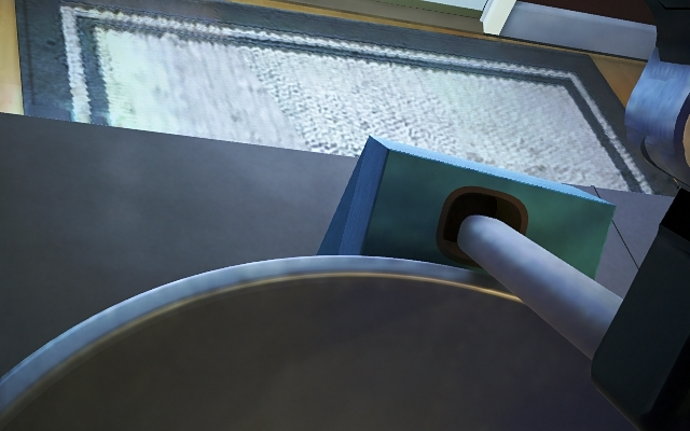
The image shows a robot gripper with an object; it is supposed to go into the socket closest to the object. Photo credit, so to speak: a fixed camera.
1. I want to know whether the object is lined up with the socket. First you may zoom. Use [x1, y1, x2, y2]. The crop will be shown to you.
[420, 150, 560, 290]
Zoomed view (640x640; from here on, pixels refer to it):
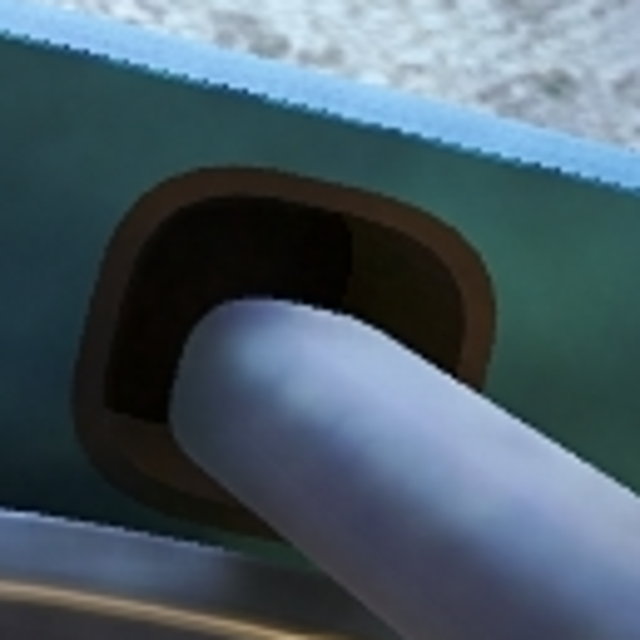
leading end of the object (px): [283, 392]
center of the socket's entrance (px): [284, 357]
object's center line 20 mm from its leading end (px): [388, 483]
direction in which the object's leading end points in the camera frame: [-0.10, -0.18, 0.98]
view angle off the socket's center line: 16.7 degrees
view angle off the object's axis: 17.6 degrees
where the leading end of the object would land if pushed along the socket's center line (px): [279, 389]

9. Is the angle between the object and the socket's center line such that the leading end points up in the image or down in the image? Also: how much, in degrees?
up, 1.1 degrees

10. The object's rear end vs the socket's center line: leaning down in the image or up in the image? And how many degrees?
down, 1.1 degrees

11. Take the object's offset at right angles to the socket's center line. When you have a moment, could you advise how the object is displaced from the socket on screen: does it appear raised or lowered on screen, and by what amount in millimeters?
Lowered, 1.5 mm

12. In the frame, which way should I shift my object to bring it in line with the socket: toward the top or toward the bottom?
top
